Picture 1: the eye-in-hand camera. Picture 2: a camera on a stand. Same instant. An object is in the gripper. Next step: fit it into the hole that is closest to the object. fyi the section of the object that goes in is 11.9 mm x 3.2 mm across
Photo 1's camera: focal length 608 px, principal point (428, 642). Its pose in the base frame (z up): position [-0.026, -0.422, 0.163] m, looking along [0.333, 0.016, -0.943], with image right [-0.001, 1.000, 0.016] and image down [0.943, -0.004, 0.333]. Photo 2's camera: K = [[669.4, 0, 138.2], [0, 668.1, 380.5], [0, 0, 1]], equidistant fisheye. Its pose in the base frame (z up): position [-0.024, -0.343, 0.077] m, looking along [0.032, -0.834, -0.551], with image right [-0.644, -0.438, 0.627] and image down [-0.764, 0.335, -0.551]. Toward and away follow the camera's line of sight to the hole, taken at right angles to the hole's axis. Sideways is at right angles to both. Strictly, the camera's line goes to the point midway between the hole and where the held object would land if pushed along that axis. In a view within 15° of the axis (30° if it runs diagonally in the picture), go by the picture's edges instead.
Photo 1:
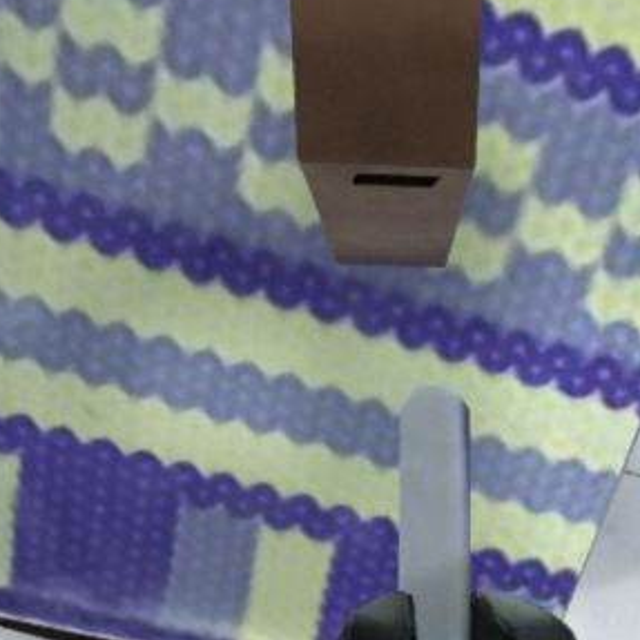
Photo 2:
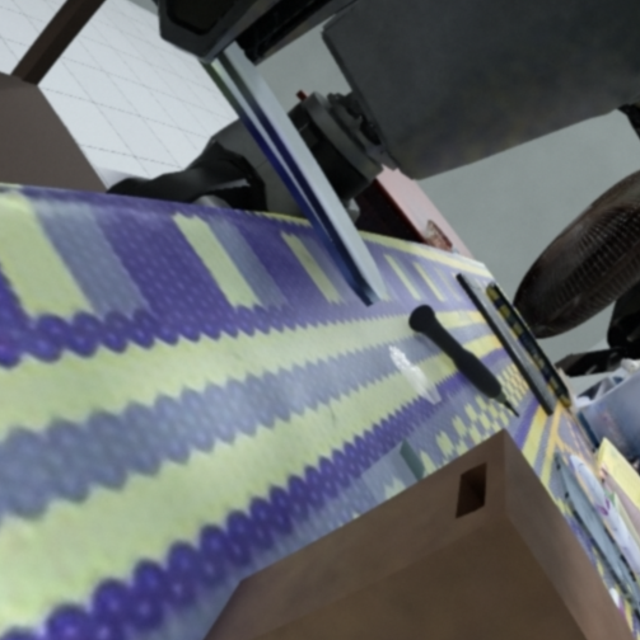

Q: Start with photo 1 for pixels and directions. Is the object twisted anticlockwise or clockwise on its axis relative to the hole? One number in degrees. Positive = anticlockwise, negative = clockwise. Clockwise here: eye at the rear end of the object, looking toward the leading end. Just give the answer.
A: 2

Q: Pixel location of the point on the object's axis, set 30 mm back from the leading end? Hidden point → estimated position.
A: (434, 578)

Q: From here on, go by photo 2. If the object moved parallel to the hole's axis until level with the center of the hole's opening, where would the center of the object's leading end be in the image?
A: (515, 485)

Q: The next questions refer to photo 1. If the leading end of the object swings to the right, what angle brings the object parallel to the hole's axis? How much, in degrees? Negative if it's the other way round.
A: 1

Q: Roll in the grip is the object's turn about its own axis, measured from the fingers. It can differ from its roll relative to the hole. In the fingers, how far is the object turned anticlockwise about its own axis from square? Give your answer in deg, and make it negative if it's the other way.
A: 3

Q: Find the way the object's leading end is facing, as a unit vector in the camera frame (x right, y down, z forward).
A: [0.00, -0.99, -0.17]

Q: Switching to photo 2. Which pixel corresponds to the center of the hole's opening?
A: (471, 489)

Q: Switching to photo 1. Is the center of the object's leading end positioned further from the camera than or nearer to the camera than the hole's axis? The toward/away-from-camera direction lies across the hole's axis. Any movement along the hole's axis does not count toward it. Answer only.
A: nearer

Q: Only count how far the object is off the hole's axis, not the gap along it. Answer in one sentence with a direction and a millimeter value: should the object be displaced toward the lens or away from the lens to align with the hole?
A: It should be displaced 6.9 mm away from the lens.

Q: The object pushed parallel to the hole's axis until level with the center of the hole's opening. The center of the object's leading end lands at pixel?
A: (439, 163)

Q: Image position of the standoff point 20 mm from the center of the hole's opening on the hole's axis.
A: (395, 327)

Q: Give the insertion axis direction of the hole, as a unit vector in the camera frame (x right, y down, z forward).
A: [0.02, -0.94, -0.33]

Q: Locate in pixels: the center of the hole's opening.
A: (395, 180)

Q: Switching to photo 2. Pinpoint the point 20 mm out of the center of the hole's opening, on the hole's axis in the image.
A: (386, 374)

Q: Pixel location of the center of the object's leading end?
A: (377, 298)

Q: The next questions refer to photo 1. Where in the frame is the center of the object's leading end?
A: (435, 386)

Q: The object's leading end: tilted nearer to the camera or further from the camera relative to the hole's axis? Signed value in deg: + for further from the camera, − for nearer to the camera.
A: 10
